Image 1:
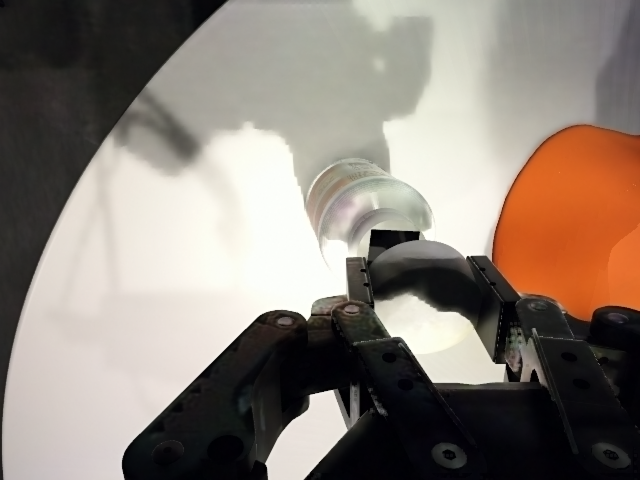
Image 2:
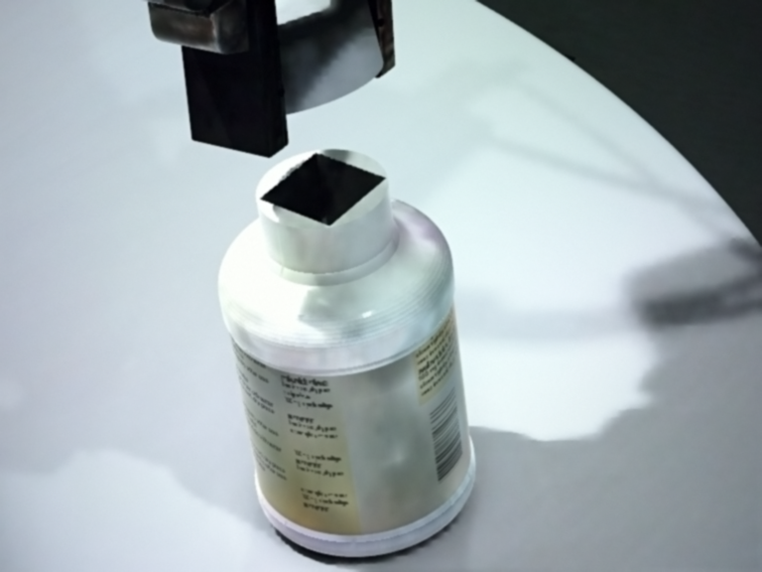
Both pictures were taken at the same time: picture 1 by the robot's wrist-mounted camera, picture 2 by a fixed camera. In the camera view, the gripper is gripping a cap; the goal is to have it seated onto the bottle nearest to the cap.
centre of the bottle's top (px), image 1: [392, 254]
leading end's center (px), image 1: [416, 285]
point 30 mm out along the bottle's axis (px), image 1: [415, 282]
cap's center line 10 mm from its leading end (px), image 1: [421, 303]
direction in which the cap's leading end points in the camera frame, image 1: [0.01, -0.54, 0.84]
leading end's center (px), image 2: [298, 83]
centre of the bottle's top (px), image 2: [322, 188]
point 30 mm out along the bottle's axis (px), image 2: [305, 79]
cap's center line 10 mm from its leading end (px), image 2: [286, 41]
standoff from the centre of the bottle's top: 29.0 mm
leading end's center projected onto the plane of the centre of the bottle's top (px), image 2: [314, 188]
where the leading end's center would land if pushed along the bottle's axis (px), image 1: [394, 257]
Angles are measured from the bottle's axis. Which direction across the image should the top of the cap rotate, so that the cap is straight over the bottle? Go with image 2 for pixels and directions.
Right
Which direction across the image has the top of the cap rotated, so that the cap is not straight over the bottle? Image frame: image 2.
Left
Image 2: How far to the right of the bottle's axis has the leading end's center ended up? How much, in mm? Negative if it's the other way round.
-1.7
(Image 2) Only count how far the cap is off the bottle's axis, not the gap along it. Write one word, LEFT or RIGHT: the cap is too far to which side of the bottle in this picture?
LEFT
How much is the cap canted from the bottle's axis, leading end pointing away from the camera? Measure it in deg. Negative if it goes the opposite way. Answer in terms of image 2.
-15
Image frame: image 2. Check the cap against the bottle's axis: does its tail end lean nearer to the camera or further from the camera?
further
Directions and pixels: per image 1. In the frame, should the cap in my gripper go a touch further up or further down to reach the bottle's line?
up
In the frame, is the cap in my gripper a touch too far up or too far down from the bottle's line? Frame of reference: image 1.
down
